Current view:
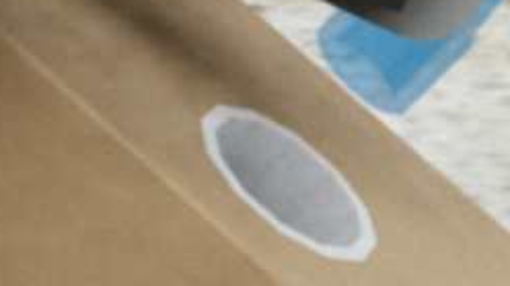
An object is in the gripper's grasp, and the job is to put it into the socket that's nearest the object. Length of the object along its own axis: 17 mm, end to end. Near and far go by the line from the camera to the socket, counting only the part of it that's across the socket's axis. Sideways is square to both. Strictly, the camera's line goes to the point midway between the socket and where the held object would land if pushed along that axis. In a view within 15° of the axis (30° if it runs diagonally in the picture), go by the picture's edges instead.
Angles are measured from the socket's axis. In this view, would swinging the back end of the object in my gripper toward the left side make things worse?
No
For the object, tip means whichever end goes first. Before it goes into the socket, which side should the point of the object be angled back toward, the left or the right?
It should be angled back toward the right.
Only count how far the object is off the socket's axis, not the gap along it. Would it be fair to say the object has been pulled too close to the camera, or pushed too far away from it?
pulled
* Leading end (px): (360, 71)
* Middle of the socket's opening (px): (289, 181)
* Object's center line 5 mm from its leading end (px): (396, 35)
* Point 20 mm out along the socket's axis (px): (419, 29)
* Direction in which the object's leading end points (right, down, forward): [-0.61, 0.67, 0.41]
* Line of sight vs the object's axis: 70°
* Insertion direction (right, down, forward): [-0.56, 0.72, 0.41]
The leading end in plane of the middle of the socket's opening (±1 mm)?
No
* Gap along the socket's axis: 13.9 mm
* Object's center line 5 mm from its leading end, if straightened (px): (393, 32)
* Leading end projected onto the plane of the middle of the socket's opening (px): (270, 177)
